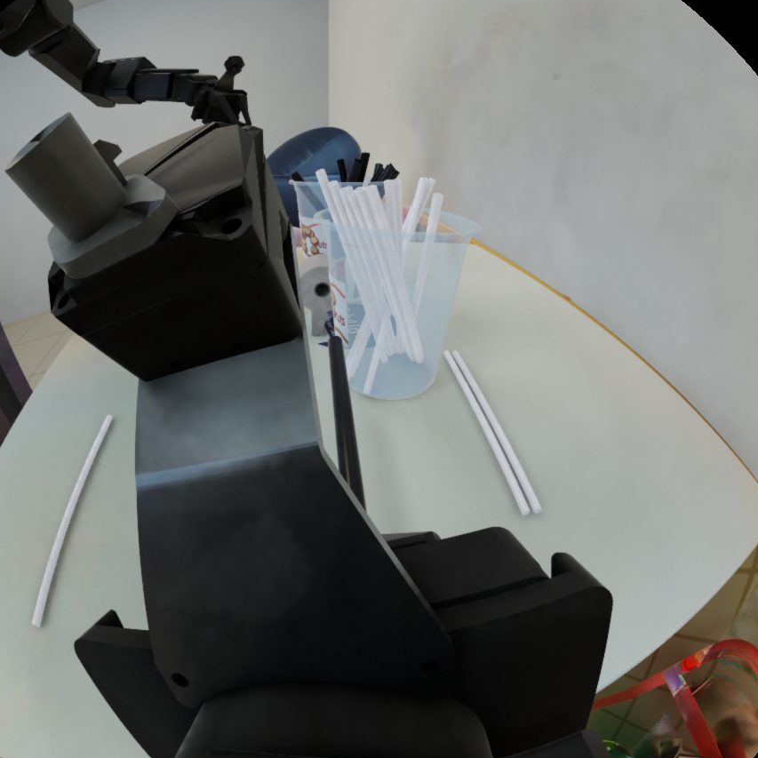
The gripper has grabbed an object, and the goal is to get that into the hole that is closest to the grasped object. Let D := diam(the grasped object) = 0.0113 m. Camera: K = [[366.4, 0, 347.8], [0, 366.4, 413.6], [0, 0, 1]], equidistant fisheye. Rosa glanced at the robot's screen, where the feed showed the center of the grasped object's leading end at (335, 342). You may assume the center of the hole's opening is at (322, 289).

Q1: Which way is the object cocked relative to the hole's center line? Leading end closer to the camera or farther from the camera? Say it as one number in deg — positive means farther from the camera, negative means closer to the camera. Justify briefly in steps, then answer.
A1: Leading end at (335, 342)
50 mm back along its center line: (339, 378)
If it were straight, that would be at (340, 378)
The difference has a component of 0.3 px closer to the camera
At about 1.21 px/mm, that's 0.3 / 1.21 = 0.2 mm
Its rear end leans asin(0.2 / 50) = 0° that way
Answer: 0
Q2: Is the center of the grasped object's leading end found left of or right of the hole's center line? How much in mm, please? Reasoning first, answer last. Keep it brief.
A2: Leading end at (335, 342), hole at (322, 289)
Gap along the axis ≈ 112.8 mm
Pushed straight in, it lands at (327, 289)
Its miss has a component of 5.6 px right
Scale that way ≈ 0.96 px/mm
Offset = 5.6 / 0.96 = 5.8 mm
Answer: 5.8 mm right
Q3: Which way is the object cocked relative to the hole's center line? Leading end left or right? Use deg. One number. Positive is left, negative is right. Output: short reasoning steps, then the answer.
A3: Leading end at (335, 342)
50 mm back along its center line: (339, 378)
If it were straight, that would be at (340, 378)
The difference has a component of 1.1 px left
At about 1.49 px/mm, that's 1.1 / 1.49 = 0.7 mm
Its rear end leans asin(0.7 / 50) = 1° that way, so its leading end points right
Answer: -1
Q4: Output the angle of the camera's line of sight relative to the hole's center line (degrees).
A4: 22
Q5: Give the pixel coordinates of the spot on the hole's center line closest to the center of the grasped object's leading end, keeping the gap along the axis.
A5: (327, 342)
